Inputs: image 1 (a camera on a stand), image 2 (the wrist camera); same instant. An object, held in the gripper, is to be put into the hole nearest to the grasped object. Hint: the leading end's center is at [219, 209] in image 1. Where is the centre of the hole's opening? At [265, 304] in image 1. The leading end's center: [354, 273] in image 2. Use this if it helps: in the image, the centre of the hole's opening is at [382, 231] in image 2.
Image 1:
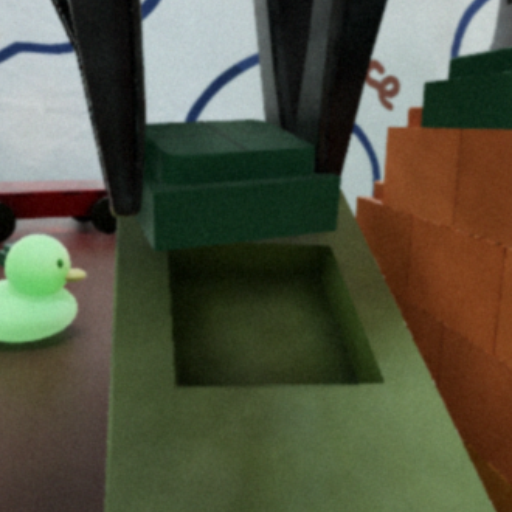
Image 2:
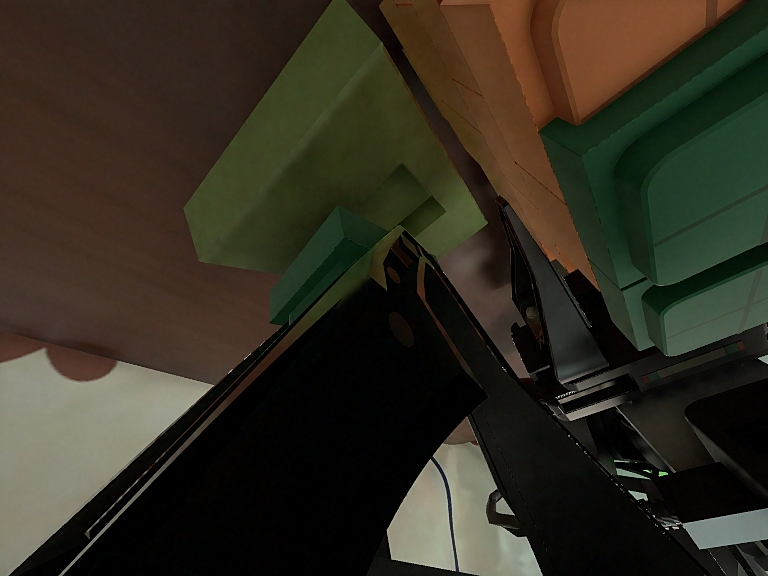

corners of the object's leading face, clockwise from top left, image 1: [119, 191], [264, 180], [337, 231], [154, 252]
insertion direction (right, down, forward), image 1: [-0.16, 0.78, 0.60]
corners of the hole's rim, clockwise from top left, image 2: [304, 254], [401, 162], [446, 211], [371, 272]
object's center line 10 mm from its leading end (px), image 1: [220, 156]
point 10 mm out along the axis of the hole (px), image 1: [276, 264]
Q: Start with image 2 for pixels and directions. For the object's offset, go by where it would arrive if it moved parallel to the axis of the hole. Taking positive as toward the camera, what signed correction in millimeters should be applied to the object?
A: -9 mm
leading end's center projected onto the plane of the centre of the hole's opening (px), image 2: [336, 239]
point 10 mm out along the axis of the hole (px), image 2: [398, 256]
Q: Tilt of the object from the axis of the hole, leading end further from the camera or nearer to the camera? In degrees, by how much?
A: further, 15°
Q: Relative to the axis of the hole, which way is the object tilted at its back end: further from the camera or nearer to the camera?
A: nearer
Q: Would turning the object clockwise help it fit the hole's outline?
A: Yes.
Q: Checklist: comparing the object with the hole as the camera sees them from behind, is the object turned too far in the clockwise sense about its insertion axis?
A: No
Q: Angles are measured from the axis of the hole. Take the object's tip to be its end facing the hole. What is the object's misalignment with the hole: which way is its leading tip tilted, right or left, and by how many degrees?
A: Right, 11 degrees
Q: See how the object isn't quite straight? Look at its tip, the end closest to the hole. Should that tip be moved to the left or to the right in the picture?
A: Left
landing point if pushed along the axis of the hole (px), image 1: [211, 257]
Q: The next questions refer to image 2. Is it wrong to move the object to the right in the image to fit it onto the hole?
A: No
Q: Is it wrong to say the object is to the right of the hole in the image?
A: Yes
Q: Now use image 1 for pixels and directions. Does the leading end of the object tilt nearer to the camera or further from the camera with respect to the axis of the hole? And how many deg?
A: nearer, 16°
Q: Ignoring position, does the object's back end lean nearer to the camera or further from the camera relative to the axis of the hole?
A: further
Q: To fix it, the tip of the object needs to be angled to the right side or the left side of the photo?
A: It needs to be angled to the left side.
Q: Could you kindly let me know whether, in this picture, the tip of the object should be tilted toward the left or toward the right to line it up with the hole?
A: The tip should be tilted toward the left.
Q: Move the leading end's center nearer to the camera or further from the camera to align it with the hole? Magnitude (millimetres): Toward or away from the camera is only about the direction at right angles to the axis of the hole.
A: nearer, 10 mm
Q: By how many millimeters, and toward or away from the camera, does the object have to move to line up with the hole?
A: 10 mm toward the camera.
